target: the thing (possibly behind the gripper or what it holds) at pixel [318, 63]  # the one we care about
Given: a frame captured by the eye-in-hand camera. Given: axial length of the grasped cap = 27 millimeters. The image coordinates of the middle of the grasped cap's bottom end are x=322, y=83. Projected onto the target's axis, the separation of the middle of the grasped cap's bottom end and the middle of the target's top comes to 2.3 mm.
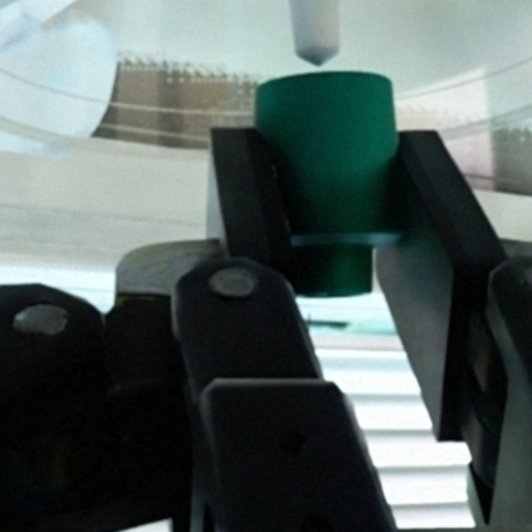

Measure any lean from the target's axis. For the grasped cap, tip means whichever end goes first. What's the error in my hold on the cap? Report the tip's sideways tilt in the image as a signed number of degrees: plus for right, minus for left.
2°
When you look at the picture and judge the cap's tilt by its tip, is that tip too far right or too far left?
The tip is too far right.
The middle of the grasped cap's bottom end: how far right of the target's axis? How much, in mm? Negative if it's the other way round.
0
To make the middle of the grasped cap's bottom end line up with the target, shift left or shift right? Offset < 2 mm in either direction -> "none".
none
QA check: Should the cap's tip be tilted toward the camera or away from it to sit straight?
The tip should be tilted 4° away from the camera.
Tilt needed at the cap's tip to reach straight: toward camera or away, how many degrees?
Away, 4°
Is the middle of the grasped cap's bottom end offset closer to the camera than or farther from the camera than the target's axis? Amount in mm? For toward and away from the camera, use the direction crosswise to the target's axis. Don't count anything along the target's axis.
Farther, 2 mm
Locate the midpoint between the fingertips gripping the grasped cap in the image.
x=318, y=196
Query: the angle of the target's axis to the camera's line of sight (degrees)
72 deg
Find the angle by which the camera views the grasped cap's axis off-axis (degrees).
77 deg
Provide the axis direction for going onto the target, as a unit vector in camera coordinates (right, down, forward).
[-0.03, -0.93, 0.37]
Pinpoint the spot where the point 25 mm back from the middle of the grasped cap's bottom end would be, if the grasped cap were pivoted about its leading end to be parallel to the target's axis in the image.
x=334, y=276
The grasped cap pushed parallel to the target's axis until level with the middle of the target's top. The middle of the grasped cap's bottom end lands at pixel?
x=321, y=66
